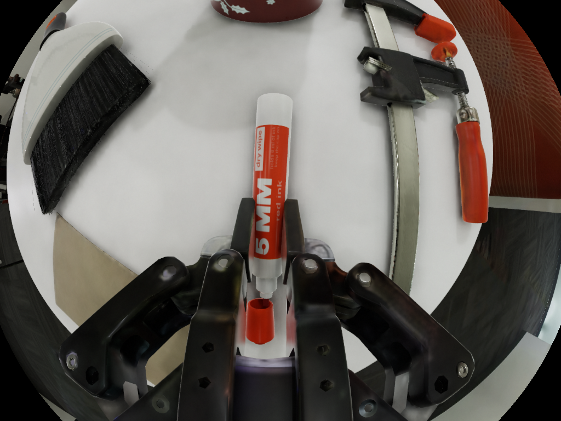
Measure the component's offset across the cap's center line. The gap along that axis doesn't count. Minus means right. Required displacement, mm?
3.2 mm
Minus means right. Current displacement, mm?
-3.2 mm
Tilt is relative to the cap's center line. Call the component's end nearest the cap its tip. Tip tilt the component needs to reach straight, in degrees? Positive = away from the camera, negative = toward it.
-2°
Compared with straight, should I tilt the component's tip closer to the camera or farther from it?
Closer to the camera.
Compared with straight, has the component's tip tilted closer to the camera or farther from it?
Farther from the camera.
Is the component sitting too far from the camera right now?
No
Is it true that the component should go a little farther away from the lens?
Yes
